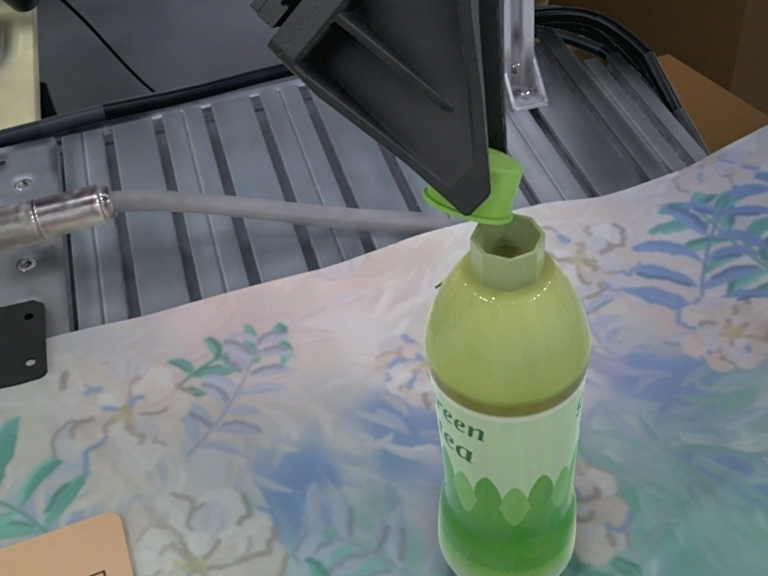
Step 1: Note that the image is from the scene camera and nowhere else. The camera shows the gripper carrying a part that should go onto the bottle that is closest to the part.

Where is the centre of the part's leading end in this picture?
(467, 206)
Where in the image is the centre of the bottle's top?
(507, 236)
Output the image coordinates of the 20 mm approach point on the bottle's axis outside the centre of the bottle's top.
(508, 193)
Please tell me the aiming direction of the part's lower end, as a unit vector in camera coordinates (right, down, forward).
[-0.24, 0.90, 0.37]
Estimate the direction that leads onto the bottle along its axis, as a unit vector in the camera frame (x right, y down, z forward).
[0.08, 0.71, 0.70]
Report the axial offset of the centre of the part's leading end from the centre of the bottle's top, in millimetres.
10.5
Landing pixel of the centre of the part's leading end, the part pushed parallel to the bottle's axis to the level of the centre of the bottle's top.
(467, 228)
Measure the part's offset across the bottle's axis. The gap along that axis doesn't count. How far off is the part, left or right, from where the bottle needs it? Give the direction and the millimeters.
14.3 mm left
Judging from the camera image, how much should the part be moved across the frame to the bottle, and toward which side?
14.3 mm toward the right
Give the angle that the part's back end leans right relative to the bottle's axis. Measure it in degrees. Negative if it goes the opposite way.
16
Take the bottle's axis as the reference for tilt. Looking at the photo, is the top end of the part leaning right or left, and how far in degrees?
Right, 16°
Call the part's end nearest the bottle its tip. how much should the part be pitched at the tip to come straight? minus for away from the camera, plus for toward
-24°
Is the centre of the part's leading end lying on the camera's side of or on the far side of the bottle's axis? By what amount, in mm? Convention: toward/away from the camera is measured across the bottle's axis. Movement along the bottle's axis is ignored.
4.5 mm to the far side
